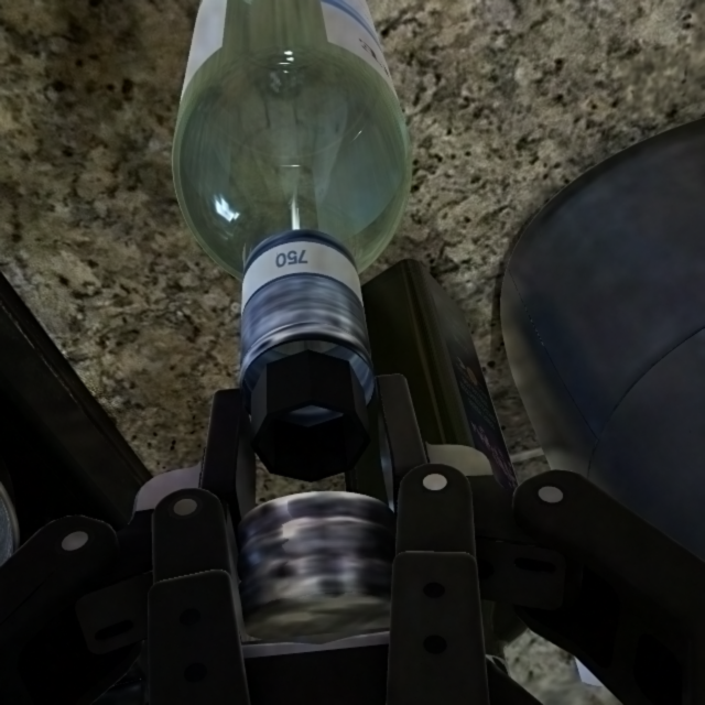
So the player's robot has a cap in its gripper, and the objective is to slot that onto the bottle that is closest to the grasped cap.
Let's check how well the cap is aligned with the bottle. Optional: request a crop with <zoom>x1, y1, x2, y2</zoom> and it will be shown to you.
<zoom>100, 335, 470, 705</zoom>
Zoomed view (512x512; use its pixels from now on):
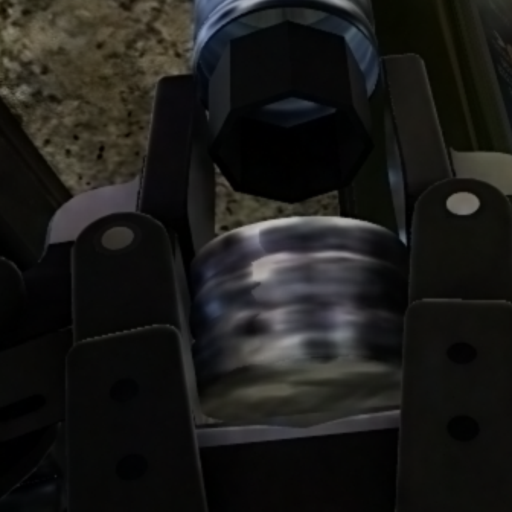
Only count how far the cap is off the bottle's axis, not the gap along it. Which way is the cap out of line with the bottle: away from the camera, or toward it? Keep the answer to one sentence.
It is out of line away from the camera.
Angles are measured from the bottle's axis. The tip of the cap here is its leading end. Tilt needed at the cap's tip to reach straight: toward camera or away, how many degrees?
Away, 15.0°
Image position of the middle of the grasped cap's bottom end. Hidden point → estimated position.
(300, 260)
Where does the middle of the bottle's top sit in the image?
(292, 149)
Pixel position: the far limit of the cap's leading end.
(302, 299)
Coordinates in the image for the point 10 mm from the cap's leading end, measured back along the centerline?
(304, 333)
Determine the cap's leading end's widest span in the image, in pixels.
220
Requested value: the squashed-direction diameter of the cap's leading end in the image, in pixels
85
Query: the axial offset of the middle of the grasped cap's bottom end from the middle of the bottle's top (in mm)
18.1
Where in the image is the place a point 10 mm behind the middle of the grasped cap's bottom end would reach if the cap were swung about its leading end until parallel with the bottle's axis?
(304, 324)
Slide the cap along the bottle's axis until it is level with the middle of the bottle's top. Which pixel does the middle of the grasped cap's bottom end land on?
(293, 160)
